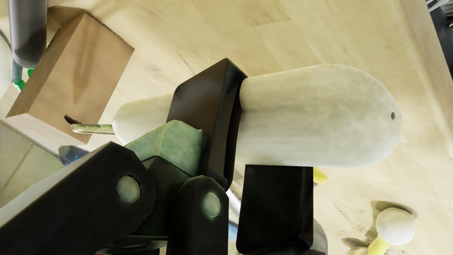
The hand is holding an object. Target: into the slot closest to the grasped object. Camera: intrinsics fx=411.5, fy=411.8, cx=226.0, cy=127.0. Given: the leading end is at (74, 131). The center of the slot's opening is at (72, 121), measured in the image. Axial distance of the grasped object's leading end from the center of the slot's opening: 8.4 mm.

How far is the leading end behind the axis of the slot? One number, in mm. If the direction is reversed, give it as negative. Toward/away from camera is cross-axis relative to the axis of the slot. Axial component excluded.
-3.0
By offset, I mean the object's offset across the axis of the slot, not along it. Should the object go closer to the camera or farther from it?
Farther
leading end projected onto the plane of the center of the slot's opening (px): (68, 131)
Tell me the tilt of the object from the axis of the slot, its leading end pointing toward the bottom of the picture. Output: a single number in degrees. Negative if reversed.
-1
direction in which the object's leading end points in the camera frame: [-0.66, 0.03, 0.75]
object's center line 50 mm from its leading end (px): (115, 128)
